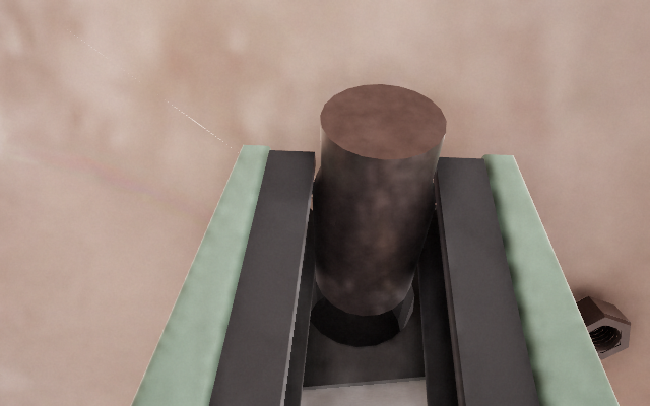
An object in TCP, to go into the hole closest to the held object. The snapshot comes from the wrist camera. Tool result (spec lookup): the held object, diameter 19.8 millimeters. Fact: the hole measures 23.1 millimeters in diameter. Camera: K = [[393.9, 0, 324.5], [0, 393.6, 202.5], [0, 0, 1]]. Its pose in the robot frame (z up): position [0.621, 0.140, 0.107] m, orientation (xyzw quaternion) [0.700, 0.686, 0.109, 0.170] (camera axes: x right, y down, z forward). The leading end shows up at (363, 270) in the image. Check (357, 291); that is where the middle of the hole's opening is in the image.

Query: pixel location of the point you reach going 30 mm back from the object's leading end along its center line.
(377, 162)

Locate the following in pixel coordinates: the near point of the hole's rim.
(350, 346)

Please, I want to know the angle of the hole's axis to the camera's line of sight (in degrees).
29 degrees

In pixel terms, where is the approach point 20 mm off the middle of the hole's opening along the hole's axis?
(364, 232)

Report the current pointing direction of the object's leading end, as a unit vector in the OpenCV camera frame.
[0.00, 0.67, 0.74]

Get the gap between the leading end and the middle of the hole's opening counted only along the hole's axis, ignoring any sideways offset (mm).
2.9 mm

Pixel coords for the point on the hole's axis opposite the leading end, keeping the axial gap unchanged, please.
(358, 284)

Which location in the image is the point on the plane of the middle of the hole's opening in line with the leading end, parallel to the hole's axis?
(362, 278)

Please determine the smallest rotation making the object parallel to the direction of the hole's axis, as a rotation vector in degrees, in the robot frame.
[0, 1, 0]

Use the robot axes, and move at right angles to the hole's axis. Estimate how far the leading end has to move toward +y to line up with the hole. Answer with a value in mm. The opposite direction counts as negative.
-1.0

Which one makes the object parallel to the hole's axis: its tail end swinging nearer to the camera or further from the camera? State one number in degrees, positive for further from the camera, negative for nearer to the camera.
-1

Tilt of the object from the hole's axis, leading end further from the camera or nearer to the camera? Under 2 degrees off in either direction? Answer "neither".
neither

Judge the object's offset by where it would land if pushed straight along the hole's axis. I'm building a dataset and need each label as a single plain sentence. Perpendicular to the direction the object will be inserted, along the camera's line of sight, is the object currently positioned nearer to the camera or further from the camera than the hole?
It is positioned further from the camera.

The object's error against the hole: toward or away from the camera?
Away
